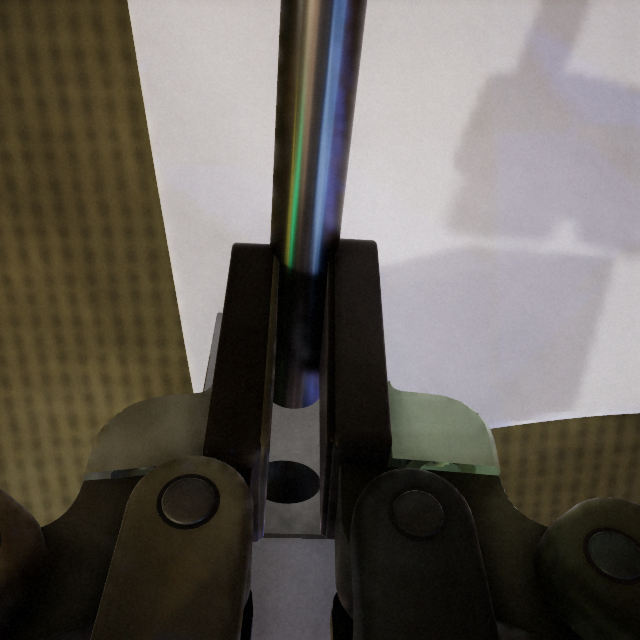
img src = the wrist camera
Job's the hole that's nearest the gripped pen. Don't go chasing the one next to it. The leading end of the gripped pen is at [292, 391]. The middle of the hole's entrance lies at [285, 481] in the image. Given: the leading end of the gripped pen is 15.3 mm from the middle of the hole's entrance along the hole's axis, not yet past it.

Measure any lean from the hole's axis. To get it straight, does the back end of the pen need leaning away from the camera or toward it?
Away from the camera
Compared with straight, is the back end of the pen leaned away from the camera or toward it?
Toward the camera
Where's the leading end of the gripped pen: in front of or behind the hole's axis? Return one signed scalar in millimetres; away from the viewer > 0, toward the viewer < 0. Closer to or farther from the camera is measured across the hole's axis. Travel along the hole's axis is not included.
3.5
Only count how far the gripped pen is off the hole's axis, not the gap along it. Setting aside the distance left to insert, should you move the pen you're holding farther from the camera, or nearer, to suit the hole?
Nearer
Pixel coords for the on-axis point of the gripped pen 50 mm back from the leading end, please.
[316, 92]
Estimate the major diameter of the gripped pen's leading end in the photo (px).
58 px
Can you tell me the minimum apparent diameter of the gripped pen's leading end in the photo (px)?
41 px
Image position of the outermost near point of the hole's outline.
[283, 503]
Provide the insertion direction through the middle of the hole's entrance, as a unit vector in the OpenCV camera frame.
[-0.08, 0.92, 0.39]
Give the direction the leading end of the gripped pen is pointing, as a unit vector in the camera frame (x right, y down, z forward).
[-0.08, 0.78, 0.62]
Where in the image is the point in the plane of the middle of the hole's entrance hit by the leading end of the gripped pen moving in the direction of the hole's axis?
[286, 468]
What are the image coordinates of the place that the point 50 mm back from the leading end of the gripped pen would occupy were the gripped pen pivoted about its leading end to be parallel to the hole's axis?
[318, 70]
